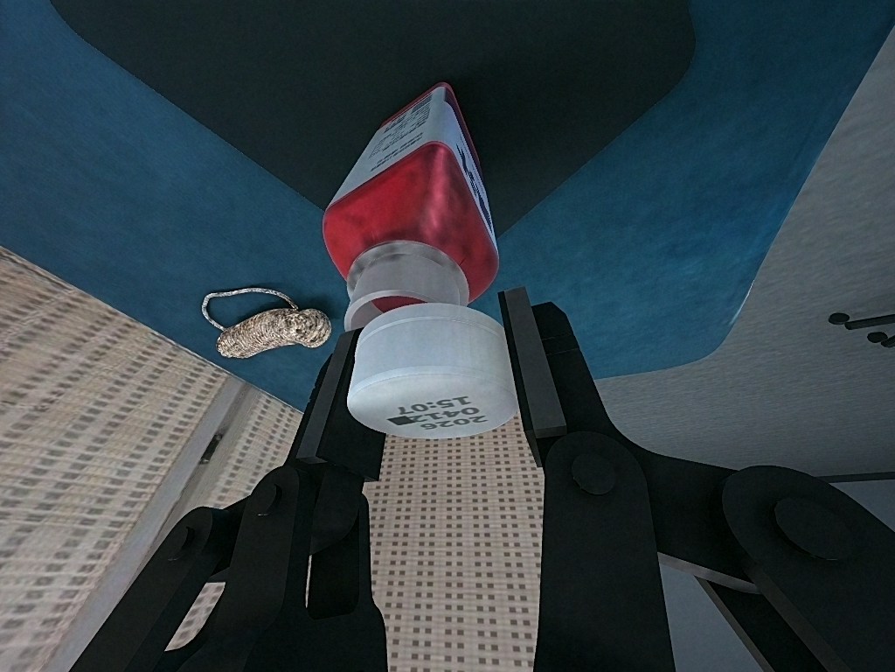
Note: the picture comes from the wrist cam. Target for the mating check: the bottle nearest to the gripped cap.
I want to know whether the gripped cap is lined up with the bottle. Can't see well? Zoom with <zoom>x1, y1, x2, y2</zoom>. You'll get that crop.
<zoom>270, 190, 590, 510</zoom>
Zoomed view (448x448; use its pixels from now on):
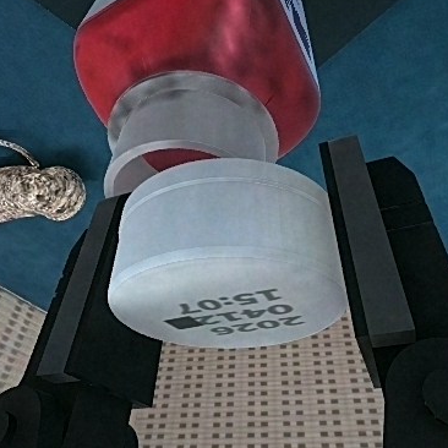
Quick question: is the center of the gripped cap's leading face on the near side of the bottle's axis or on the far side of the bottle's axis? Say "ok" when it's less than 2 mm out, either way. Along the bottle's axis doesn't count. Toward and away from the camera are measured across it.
Near side
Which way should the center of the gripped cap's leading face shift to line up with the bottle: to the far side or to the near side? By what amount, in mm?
3.4 mm to the far side
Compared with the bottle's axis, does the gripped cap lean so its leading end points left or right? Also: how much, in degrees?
2 deg left
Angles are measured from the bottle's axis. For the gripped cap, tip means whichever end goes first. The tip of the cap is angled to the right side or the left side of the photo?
It is angled to the left side.
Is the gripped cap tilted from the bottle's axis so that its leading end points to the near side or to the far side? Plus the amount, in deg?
3 deg to the near side
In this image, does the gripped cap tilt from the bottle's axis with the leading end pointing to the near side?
Yes
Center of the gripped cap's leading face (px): [231, 229]
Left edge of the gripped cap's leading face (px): [123, 222]
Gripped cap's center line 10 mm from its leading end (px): [230, 277]
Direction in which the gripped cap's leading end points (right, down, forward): [-0.02, -0.80, 0.60]
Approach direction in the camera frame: [0.01, -0.76, 0.65]
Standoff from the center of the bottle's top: 8.3 mm
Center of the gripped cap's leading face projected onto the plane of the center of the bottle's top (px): [232, 197]
